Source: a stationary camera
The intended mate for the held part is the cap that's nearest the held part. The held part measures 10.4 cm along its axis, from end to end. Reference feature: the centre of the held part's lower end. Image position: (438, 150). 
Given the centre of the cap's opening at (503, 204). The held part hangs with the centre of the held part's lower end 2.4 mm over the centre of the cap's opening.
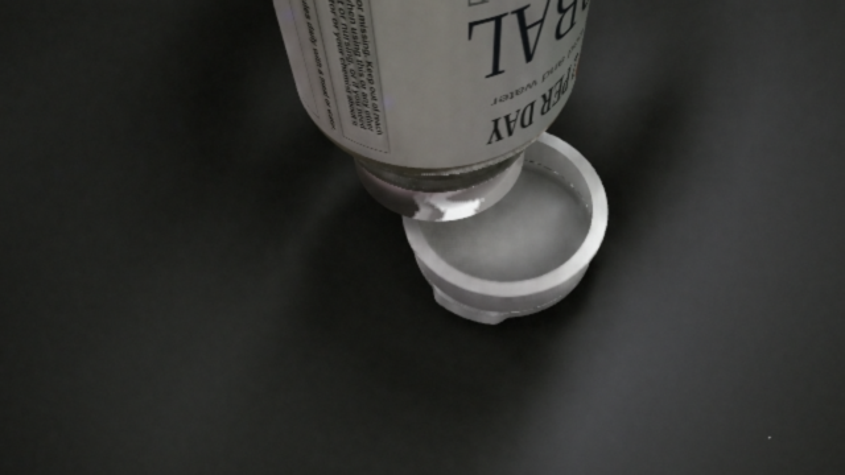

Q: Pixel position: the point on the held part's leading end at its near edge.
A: (437, 221)
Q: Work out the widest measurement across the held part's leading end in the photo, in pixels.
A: 169
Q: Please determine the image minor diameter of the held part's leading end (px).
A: 133
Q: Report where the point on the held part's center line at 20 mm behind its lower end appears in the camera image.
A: (435, 82)
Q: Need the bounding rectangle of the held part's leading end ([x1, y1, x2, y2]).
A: [354, 87, 523, 220]
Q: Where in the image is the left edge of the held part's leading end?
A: (354, 151)
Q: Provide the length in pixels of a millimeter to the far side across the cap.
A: 4.2
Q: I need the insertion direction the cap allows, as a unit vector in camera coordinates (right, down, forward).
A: [0.06, 0.51, 0.86]
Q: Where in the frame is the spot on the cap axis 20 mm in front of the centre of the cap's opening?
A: (507, 142)
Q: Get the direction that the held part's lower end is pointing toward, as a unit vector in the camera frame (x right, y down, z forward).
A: [0.05, 0.52, 0.85]
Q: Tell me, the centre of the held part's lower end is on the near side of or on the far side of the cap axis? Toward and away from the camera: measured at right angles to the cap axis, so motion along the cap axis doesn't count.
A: Far side
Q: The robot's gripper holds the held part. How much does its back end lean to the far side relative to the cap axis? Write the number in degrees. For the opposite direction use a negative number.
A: +1
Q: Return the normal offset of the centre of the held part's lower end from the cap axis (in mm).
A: 17.8
